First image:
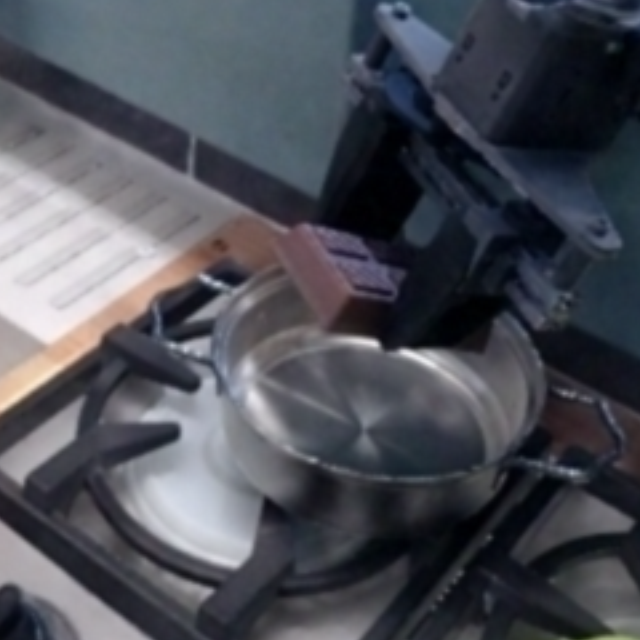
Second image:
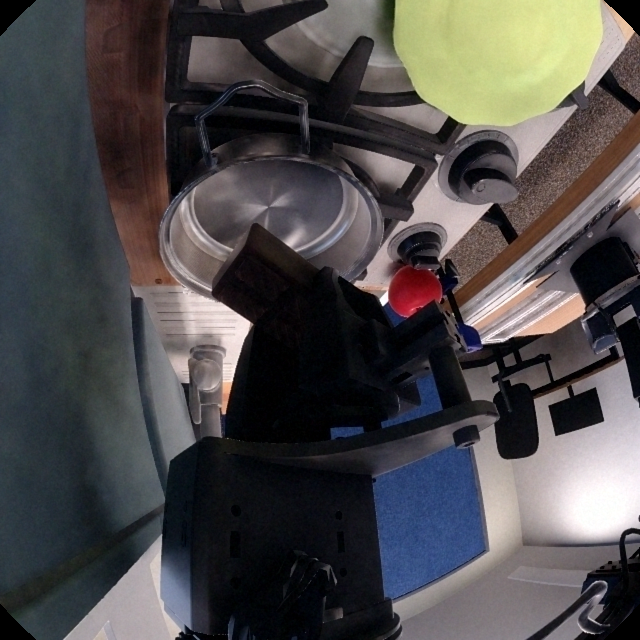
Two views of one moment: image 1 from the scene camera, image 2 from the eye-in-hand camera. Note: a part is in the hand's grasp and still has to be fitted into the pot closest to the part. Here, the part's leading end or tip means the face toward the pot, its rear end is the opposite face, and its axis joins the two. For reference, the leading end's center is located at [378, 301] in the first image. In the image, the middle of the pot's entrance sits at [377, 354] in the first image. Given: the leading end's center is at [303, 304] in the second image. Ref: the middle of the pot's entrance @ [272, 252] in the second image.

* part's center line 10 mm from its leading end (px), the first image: [399, 275]
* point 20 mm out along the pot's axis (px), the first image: [387, 300]
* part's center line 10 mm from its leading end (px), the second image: [299, 321]
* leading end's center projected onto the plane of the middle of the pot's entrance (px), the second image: [295, 250]
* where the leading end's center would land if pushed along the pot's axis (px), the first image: [365, 375]
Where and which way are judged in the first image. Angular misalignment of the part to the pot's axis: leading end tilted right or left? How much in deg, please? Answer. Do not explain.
left, 26°
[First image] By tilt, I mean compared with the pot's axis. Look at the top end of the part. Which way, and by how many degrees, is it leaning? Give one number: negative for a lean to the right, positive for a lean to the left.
-26°
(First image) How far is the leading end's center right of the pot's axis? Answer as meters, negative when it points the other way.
-0.0024
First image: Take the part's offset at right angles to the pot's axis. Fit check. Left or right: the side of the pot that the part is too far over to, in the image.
Left
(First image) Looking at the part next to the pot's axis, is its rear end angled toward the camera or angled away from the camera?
away
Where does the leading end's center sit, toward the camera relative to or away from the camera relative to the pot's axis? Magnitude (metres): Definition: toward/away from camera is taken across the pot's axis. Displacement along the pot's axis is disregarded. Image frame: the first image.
toward, 0.0100 m
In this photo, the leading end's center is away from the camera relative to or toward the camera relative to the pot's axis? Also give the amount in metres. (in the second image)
away, 0.0007 m
